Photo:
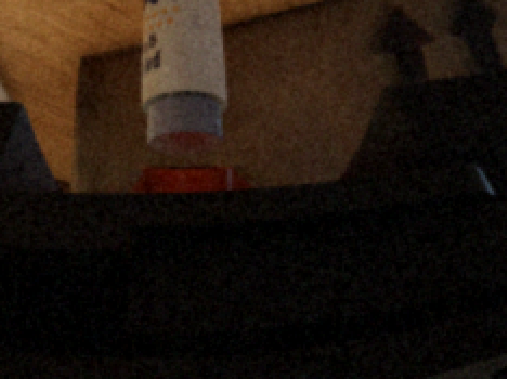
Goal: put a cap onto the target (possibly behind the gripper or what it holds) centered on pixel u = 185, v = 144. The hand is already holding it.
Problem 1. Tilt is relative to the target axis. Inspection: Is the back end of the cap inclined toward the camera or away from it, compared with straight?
The back end is inclined 18° away from the camera.

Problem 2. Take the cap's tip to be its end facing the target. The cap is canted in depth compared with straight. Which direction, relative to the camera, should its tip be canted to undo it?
Away from the camera

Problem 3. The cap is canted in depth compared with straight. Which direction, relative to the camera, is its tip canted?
Toward the camera
